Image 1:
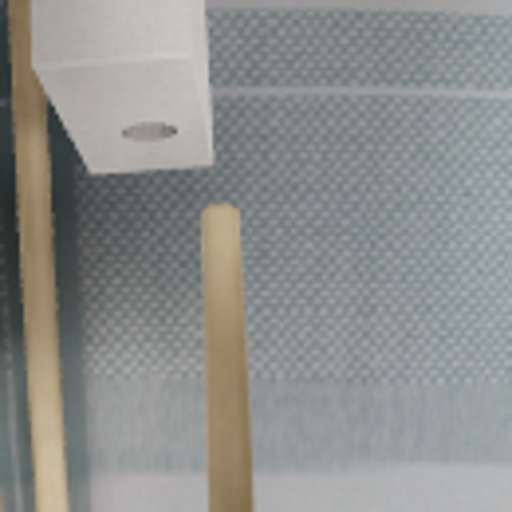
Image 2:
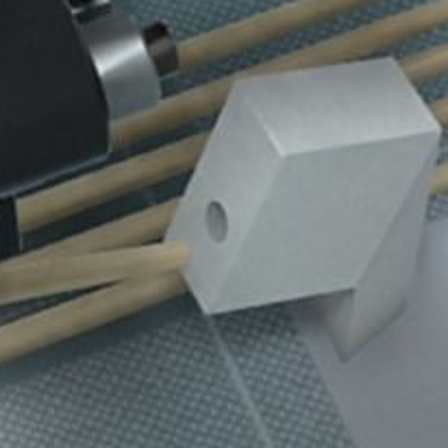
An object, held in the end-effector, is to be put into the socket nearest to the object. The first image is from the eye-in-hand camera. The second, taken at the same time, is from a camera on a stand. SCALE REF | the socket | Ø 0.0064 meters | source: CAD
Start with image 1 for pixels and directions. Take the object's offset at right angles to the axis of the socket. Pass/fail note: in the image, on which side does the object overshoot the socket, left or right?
Right

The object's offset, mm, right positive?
7 mm

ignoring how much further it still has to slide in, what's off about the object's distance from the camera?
it's too close
